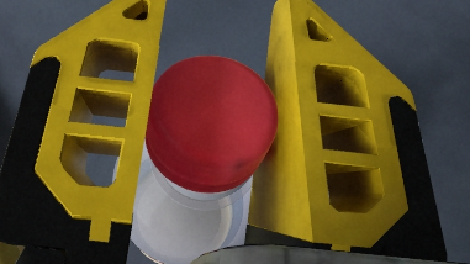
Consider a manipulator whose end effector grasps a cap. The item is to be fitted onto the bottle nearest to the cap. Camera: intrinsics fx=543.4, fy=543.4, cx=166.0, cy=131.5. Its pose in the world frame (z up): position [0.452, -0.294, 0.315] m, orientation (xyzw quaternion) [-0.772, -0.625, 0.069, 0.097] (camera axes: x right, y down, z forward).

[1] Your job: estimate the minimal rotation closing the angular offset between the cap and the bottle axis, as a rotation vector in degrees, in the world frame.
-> [8, 14, 0]
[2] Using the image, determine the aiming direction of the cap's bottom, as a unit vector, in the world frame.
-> [0.23, -0.14, -0.96]
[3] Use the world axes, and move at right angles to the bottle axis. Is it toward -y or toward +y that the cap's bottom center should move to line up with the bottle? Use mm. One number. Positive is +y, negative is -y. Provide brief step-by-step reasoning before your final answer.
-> Move to the right ≈ 1.7 mm, along [0.21, 0.98, 0.00]
Move toward the bottom of the picture ≈ 0.4 mm, along [0.98, -0.21, 0.00]
y: 1.7 × 0.98 + 0.4 × -0.21 = 1.6 mm
So: 1.6
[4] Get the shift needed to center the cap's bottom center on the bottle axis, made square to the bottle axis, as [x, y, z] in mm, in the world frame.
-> [0.8, 1.6, 0.0]
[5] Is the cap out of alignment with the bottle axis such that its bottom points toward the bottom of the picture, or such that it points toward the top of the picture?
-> Down
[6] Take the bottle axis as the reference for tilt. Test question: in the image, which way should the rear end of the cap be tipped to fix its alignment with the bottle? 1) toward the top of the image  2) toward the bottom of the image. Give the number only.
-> 2
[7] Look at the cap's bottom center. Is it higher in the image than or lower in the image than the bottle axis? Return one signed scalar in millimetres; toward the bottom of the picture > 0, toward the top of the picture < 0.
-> -0.4
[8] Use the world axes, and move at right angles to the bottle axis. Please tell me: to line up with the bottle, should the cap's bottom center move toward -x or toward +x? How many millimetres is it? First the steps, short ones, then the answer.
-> Move to the right ≈ 1.7 mm, along [0.21, 0.98, 0.00]
Move toward the bottom of the picture ≈ 0.4 mm, along [0.98, -0.21, 0.00]
x: 1.7 × 0.21 + 0.4 × 0.98 = 0.7 mm
So: 0.7 mm +x
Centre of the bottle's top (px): x=209, y=144
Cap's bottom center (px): x=204, y=138
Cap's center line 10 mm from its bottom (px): x=210, y=119
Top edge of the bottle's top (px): x=208, y=94
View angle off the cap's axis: 29°
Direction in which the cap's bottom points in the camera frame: [-0.10, 0.48, 0.87]
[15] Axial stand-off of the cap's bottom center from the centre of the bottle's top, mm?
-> Can't tell exactly from nearly end-on: about 0 to 16 mm. A look from the side would help.
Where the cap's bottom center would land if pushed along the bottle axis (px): x=202, y=142
